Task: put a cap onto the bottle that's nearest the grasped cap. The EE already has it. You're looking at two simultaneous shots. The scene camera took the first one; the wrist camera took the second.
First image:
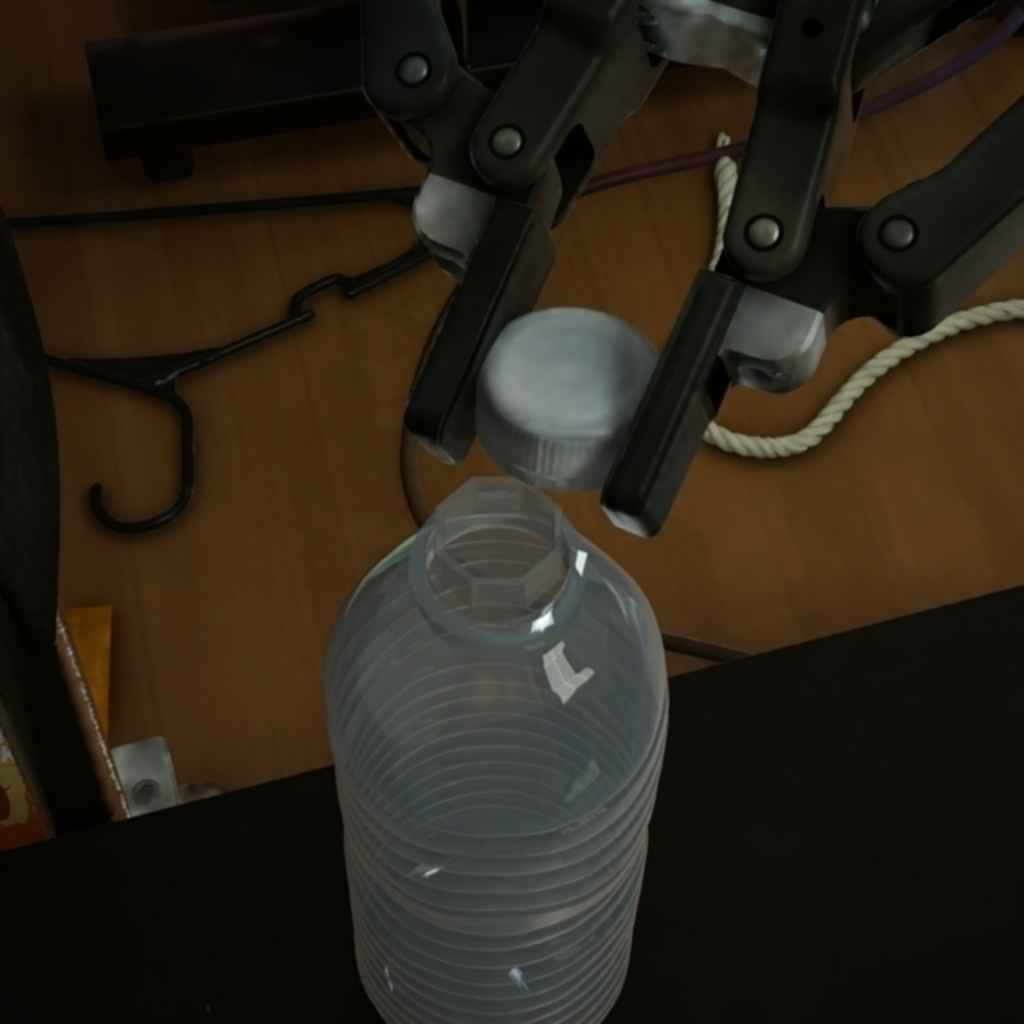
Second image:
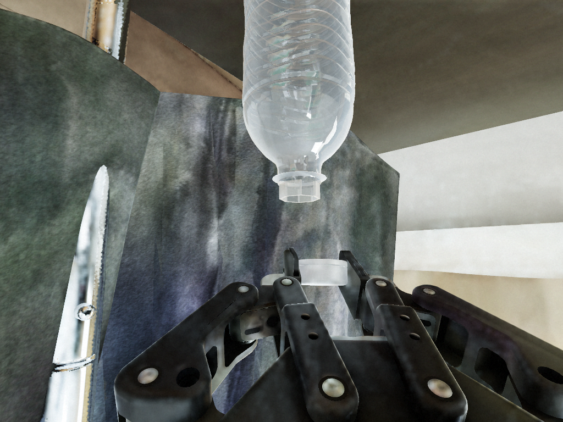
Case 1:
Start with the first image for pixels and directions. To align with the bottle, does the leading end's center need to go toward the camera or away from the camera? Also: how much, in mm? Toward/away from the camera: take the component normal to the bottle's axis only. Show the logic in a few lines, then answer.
The first image: leading end at (567, 422), bottle at (499, 529)
The second image: leading end at (320, 261), bottle at (299, 199)
Let g be the gap along the axis, d the offset away from the first image's camera, and s the offset to the right in the first image
s ≈ 10.5 mm
In the first image it looks 16.7 mm out along the axis: 0.54 g + 0.84 d - 0.02 s = 16.7
In the second image it looks 34.6 mm out along the axis: 0.98 g - 0.19 d - 0.06 s = 34.6
Solving: g = 35.4 mm, d = -2.6 mm
=> 2.6 mm away

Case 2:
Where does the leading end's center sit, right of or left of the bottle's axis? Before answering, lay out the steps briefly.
Leading end at (567, 422), bottle at (499, 529)
Gap along the axis ≈ 35.5 mm
Pushed straight on, it lands at (560, 544)
Its miss has a component of 61.6 px right
Scale that way ≈ 5.89 px/mm
Offset = 61.6 / 5.89 = 10.5 mm
=> Right

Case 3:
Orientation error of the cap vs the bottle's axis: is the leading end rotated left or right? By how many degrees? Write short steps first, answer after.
Leading end at (567, 422)
10 mm back along its center line: (571, 378)
If it were straight, that would be at (569, 384)
The difference has a component of 1.3 px right
At about 6.63 px/mm, that's 1.3 / 6.63 = 0.2 mm
Its rear end leans asin(0.2 / 10) = 1° that way, so its leading end points left
=> 1 degree left

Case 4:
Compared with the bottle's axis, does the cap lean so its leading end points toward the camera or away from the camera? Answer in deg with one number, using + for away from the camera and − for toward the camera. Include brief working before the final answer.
If it were straight, the cap would be seen about 36° from end-on
It's seen about 43° from end-on
Its rear end leans 43 - 36 = 7° away from the camera, so its leading end points toward the camera
=> -7
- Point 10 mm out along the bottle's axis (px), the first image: (499, 497)
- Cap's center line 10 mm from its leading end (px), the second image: (320, 280)
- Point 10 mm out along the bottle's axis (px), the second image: (300, 216)
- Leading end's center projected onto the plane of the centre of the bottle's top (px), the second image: (318, 198)
